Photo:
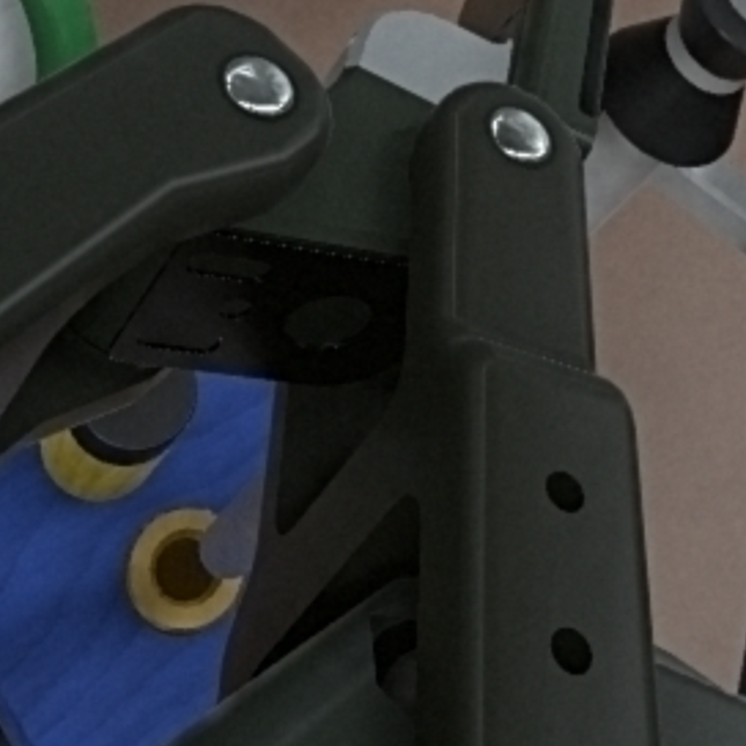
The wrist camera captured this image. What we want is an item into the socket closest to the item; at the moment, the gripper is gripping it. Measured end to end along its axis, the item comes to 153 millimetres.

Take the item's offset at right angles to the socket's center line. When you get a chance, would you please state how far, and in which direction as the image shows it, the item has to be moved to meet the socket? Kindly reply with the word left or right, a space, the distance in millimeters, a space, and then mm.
left 1.8 mm

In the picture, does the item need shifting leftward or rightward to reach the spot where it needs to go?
It needs shifting leftward.

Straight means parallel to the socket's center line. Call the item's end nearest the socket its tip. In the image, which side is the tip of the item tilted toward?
Left

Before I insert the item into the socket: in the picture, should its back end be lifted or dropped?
Dropped

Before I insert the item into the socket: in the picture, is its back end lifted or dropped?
Lifted

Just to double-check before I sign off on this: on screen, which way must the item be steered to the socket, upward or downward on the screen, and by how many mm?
Upward, 1.4 mm

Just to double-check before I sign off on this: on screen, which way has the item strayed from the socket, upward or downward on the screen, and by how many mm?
Downward, 1.4 mm
